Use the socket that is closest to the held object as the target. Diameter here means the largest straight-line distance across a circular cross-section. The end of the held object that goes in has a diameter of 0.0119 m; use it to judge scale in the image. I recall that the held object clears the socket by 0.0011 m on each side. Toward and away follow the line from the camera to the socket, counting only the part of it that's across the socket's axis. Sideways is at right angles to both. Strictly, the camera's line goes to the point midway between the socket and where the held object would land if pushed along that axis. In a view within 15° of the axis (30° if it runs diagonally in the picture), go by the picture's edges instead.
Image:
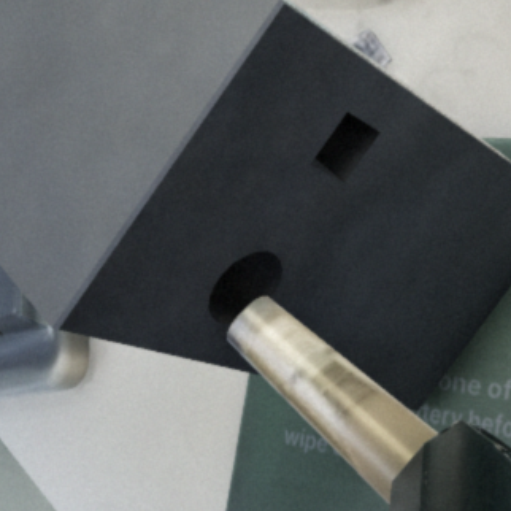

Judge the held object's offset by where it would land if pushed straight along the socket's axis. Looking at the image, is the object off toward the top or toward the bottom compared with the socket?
It's off toward the bottom of the image.
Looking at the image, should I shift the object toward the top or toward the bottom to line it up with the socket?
Shift it toward the top of the image.
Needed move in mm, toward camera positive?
-4.9 mm
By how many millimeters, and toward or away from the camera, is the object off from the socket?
4.9 mm toward the camera.
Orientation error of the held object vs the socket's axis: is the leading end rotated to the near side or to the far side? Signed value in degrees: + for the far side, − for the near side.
-18.3
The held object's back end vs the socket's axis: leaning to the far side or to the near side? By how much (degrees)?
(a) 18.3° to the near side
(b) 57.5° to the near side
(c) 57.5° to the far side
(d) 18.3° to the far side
d
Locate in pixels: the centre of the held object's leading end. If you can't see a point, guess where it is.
[246, 317]
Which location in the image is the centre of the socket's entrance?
[246, 288]
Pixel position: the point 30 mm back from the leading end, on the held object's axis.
[393, 449]
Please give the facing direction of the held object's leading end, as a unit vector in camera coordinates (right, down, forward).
[-0.74, -0.63, 0.23]
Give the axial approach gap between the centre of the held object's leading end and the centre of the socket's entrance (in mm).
7.5 mm
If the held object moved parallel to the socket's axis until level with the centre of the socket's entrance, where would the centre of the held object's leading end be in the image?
[218, 289]
